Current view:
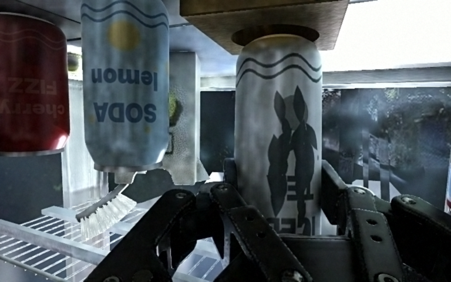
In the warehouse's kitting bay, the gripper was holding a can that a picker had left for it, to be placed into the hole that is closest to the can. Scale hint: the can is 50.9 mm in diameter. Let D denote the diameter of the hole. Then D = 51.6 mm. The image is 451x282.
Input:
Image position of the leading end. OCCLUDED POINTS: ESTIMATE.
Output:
[278, 47]
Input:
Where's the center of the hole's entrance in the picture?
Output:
[273, 38]
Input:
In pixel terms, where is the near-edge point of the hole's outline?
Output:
[273, 24]
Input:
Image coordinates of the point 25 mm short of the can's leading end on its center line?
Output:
[277, 87]
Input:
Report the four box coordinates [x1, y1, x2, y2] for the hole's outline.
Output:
[230, 24, 319, 49]
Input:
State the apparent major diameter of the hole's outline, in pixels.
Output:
89
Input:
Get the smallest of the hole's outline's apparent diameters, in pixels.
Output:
25
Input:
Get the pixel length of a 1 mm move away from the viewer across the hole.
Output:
0.5
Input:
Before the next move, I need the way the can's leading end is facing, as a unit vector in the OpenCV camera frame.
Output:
[0.02, -1.00, 0.04]
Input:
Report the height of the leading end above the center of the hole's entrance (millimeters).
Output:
4.3
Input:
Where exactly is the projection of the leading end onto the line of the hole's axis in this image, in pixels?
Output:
[273, 46]
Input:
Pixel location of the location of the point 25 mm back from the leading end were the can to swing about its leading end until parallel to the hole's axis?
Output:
[276, 88]
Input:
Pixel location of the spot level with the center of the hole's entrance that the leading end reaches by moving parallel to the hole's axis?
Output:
[278, 40]
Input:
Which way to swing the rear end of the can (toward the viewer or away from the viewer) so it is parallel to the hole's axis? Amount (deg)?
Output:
8° away
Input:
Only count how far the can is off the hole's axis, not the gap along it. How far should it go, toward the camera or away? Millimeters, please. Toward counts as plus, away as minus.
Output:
+3.5 mm
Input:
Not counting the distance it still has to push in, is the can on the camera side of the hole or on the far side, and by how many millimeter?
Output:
On the far side, 3.5 mm.
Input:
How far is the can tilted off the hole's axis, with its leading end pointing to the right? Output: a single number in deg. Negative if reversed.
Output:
-1
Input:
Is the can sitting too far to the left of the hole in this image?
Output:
No
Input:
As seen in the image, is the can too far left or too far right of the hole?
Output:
Too far right
